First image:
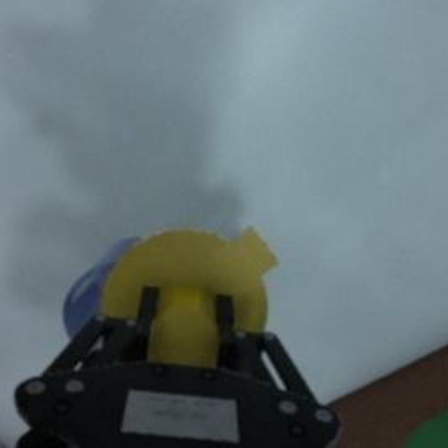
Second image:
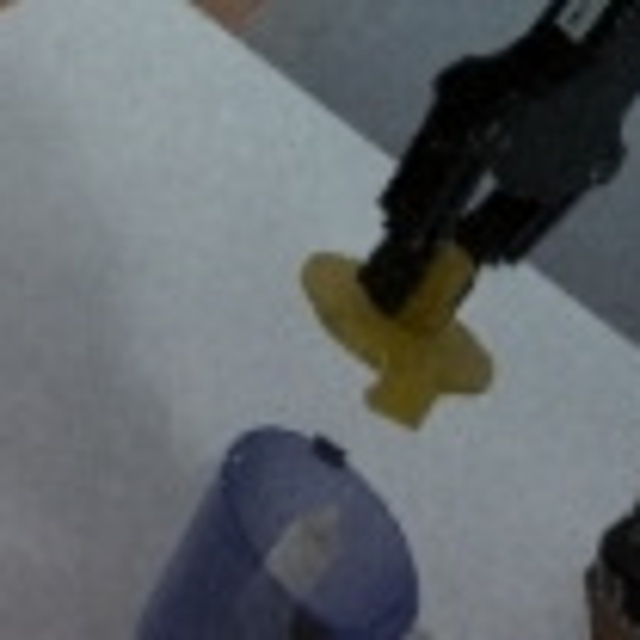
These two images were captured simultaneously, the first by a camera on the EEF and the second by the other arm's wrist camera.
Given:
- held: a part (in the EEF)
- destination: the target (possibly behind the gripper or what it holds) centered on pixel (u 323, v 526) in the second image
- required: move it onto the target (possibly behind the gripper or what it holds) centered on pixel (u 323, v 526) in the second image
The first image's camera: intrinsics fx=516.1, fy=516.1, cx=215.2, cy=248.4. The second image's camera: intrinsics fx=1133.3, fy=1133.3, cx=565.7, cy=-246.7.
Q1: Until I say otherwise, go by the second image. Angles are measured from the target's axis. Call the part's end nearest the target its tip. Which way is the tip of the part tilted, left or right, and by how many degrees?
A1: Right, 9 degrees
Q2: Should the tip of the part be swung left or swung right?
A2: It should be swung left.
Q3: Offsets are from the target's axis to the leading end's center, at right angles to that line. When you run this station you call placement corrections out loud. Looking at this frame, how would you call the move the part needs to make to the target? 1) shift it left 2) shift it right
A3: 2
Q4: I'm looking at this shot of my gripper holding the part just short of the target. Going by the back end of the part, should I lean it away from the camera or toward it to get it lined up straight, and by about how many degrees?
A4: Toward the camera, 4°
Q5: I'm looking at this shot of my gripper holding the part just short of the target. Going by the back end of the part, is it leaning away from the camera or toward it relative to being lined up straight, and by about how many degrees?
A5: Away from the camera, 4°
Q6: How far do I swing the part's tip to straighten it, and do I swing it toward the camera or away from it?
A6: 4°, away from the camera
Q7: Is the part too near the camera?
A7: No
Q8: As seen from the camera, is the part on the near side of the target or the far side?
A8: far
